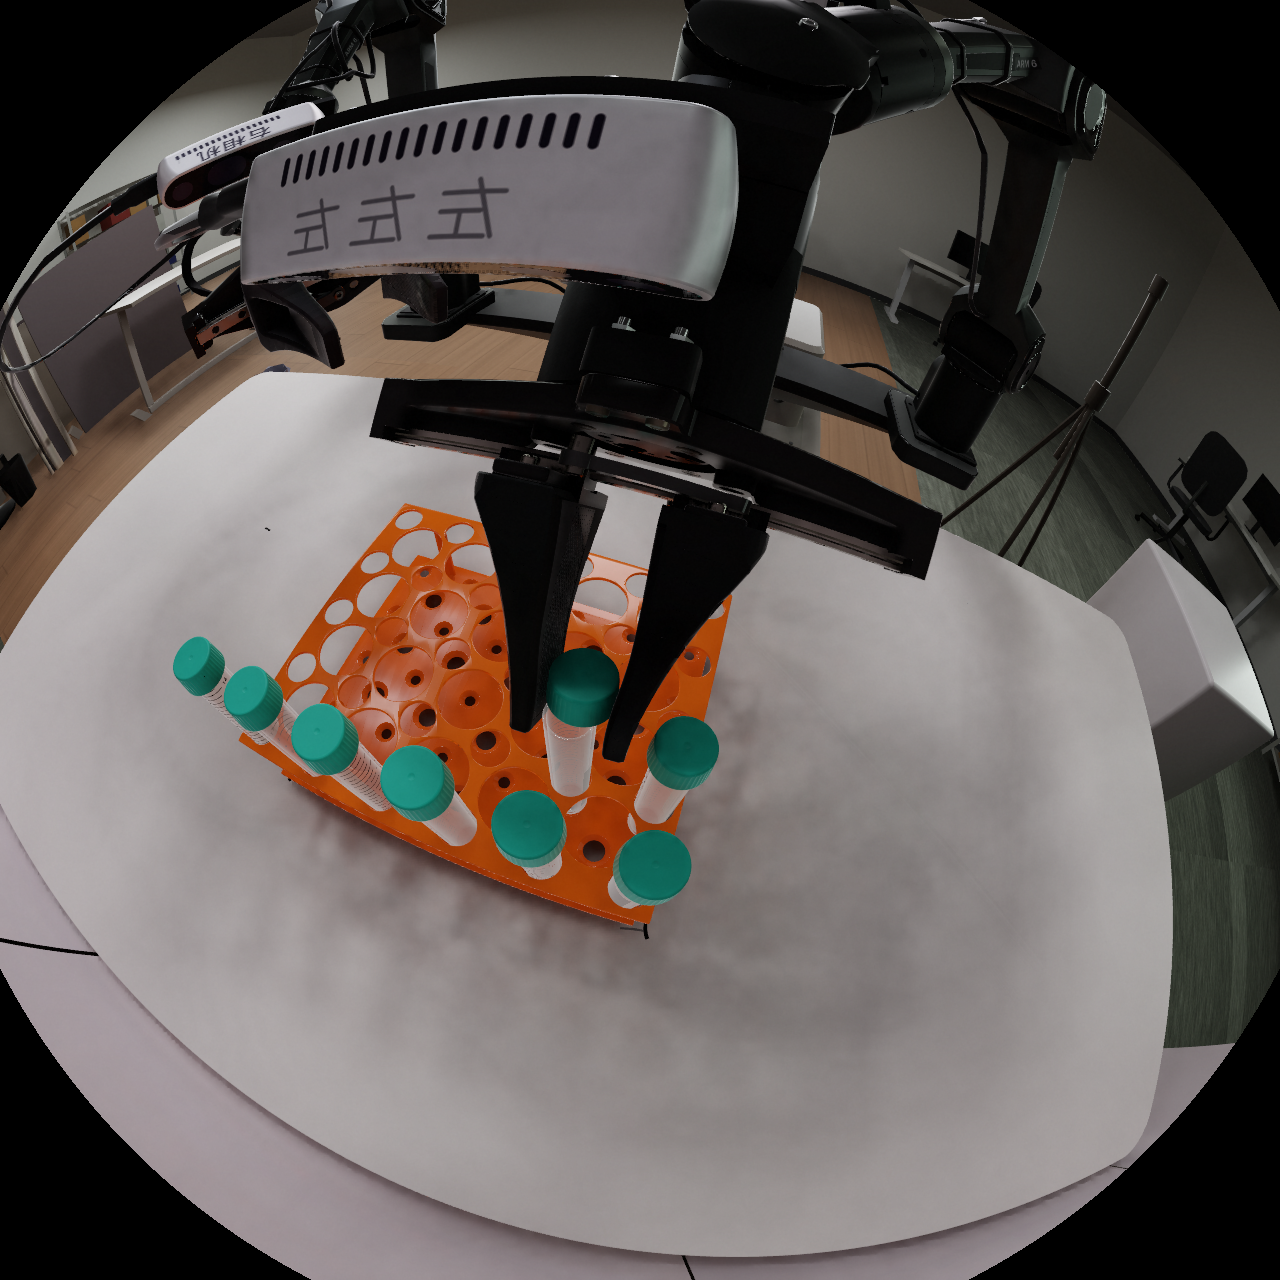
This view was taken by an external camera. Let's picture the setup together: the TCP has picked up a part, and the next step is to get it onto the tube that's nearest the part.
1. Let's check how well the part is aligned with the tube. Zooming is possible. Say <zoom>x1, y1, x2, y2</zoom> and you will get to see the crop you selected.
<zoom>520, 640, 660, 780</zoom>
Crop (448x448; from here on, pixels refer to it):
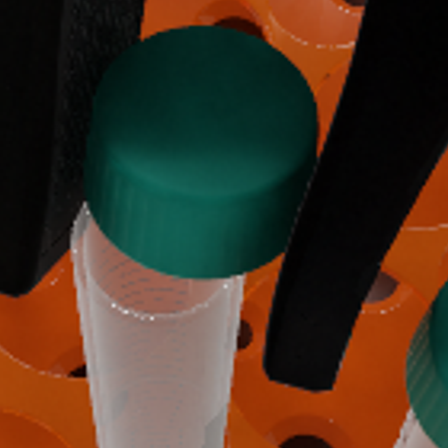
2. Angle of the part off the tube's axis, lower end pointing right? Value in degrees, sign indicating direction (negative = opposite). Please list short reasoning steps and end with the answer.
Lower end at (199, 182)
10 mm back along its center line: (205, 117)
If it were straight, that would be at (202, 130)
The difference has a component of 3.0 px right
At about 11.48 px/mm, that's 3.0 / 11.48 = 0.3 mm
Its rear end leans asin(0.3 / 10) = 2° that way, so its lower end points left
=> -2
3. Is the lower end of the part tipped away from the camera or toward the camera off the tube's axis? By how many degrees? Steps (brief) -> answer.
If it were straight, the part would be seen about 27° from end-on
It's seen about 35° from end-on
Its rear end leans 35 - 27 = 8° away from the camera, so its lower end points toward the camera
=> 8° toward
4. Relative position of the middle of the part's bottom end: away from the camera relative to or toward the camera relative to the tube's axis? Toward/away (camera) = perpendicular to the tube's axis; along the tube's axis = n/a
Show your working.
Lower end at (199, 182), tube at (159, 243)
Gap along the axis ≈ 4.0 mm
Pushed straight on, it lands at (198, 201)
Its miss has a component of 43.0 px away from the camera
Scale that way ≈ 9.59 px/mm
Offset = 43.0 / 9.59 = 4.5 mm
=> Away
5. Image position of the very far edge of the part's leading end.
(201, 90)
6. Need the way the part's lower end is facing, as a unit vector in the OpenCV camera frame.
[-0.15, 0.65, 0.74]
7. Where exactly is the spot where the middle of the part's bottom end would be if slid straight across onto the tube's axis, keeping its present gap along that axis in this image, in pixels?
(159, 224)
